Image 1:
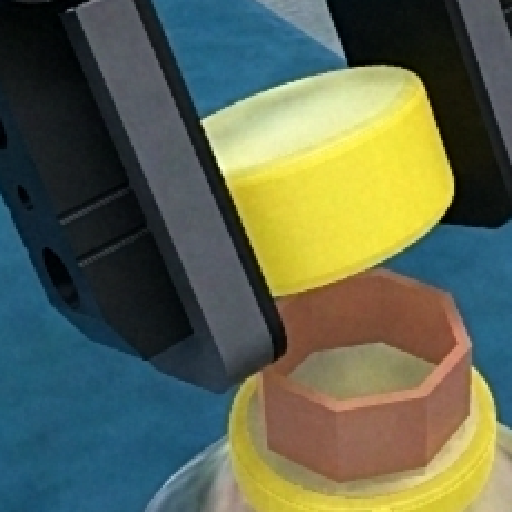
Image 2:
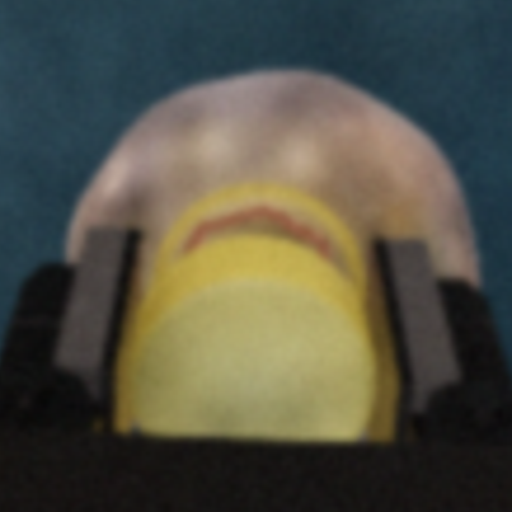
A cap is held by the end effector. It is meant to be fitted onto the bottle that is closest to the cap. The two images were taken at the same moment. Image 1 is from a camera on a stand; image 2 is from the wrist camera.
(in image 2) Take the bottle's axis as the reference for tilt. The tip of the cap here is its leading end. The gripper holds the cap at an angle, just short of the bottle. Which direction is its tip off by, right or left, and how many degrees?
Left, 5 degrees
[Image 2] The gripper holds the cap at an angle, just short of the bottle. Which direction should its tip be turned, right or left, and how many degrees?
Right, 5 degrees
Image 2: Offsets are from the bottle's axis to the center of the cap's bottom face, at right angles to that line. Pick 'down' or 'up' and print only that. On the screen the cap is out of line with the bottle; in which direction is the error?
down
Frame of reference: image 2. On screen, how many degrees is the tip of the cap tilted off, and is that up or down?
21°, up
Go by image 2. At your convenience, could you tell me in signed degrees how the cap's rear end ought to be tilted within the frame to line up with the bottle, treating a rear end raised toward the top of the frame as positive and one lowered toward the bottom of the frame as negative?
+21°
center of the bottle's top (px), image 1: (361, 333)
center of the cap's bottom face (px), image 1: (326, 233)
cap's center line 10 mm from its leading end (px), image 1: (295, 148)
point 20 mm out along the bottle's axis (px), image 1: (356, 177)
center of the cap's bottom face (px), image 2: (250, 339)
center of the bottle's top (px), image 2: (253, 295)
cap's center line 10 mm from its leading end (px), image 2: (252, 375)
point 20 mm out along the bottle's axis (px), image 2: (243, 305)
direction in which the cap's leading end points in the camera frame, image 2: [0.00, -0.26, 0.96]
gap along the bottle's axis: 10.8 mm
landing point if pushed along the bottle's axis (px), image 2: (256, 332)
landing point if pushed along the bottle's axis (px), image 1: (329, 314)
